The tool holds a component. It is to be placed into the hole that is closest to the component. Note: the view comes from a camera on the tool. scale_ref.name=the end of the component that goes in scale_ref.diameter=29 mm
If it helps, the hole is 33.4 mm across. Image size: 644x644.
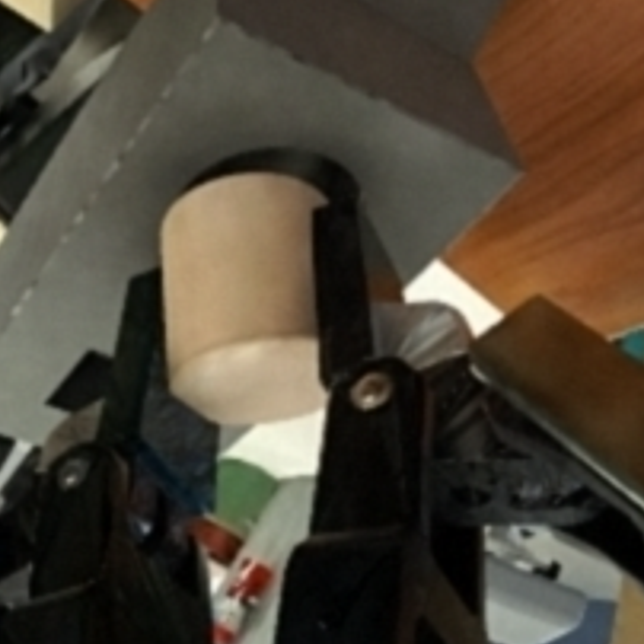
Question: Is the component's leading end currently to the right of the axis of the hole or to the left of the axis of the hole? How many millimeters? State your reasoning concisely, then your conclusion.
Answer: Leading end at (247, 226), hole at (269, 222)
Gap along the axis ≈ 2.7 mm
Pushed straight in, it lands at (245, 215)
Its miss has a component of 22.6 px to the left
Scale that way ≈ 5.9 px/mm
Offset = 22.6 / 5.9 = 3.8 mm
=> left, 3.8 mm
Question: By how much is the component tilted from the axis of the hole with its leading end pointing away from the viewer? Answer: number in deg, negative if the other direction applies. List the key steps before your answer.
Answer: If it were straight, the component would be seen about 45° from end-on
It's seen about 53° from end-on
Its rear end leans 53 - 45 = 8° away from the viewer, so its leading end points toward the viewer
=> -8
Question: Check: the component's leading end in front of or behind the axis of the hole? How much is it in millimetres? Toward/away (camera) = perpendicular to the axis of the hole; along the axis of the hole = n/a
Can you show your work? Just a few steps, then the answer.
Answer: Leading end at (247, 226), hole at (269, 222)
Gap along the axis ≈ 2.7 mm
Pushed straight in, it lands at (245, 215)
Its miss has a component of 9.8 px toward the viewer
Scale that way ≈ 4.16 px/mm
Offset = 9.8 / 4.16 = 2.4 mm
=> in front, 2.4 mm
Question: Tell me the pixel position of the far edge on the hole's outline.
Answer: (277, 285)
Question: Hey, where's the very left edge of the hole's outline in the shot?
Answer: (172, 234)
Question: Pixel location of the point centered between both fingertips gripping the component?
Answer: (265, 277)
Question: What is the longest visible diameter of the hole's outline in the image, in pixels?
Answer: 194 px
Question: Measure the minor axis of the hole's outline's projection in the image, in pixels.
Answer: 137 px
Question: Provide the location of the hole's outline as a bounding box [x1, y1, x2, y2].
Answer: [172, 147, 364, 286]
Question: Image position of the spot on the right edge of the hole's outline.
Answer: (366, 208)
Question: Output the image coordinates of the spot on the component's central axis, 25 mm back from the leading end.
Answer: (264, 358)
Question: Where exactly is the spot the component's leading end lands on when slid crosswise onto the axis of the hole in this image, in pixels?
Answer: (271, 233)
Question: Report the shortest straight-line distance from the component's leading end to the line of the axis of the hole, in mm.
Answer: 4.5 mm
